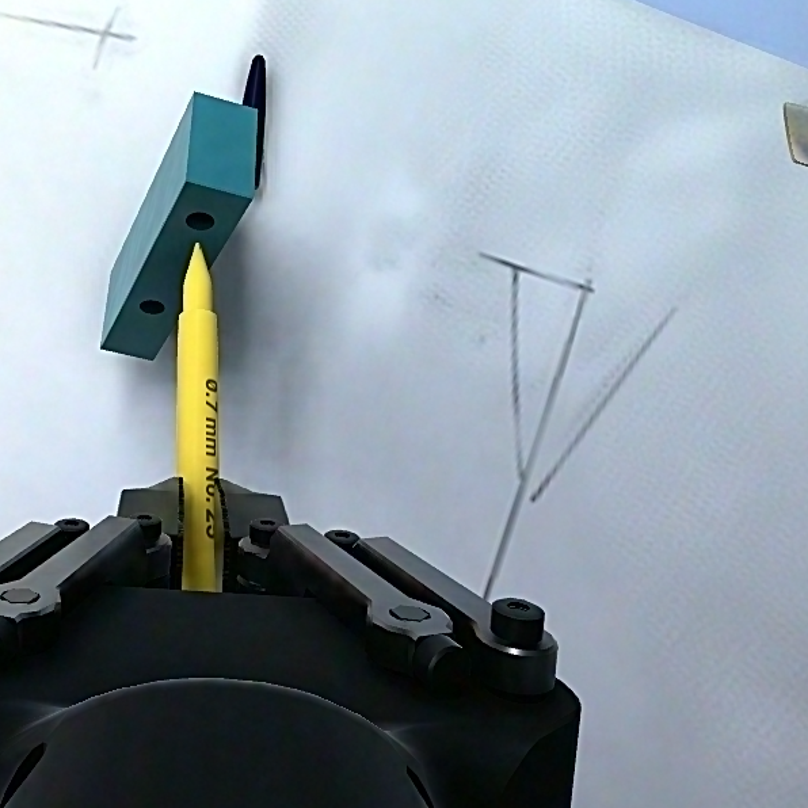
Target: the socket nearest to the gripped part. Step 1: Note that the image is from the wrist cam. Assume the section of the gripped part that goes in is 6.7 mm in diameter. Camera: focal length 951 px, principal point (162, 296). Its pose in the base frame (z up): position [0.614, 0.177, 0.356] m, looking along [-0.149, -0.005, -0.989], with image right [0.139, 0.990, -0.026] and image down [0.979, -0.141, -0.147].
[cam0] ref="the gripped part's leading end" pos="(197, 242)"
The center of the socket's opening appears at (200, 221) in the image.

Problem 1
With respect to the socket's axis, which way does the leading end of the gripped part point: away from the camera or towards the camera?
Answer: towards

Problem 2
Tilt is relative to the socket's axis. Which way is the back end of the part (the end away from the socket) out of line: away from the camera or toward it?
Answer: Away from the camera

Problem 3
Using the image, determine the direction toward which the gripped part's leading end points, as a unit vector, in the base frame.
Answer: [-0.95, 0.14, -0.26]

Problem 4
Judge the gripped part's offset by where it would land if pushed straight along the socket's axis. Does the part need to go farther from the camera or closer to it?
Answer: Closer to the camera, by 6 mm.

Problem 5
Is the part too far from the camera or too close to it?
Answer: Too far from the camera, by 6 mm.

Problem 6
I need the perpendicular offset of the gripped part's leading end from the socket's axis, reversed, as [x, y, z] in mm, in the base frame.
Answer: [-2.5, 0.8, 5.6]

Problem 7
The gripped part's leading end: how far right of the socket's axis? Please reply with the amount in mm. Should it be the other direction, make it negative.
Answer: 0

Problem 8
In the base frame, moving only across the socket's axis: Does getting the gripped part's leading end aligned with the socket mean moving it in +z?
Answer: yes

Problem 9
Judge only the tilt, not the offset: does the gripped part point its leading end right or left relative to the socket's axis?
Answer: left

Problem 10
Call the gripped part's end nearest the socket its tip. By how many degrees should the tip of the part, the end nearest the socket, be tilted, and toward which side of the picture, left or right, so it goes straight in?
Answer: 4° to the right

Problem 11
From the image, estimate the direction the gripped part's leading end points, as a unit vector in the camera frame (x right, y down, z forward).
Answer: [0.01, -0.92, 0.40]

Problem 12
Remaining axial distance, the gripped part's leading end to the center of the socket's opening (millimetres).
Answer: 2 mm

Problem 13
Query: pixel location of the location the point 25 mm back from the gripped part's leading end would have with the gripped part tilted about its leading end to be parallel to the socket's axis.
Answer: (191, 319)

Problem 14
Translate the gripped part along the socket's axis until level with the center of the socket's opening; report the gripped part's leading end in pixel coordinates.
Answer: (198, 235)

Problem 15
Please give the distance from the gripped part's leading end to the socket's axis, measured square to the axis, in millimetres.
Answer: 6
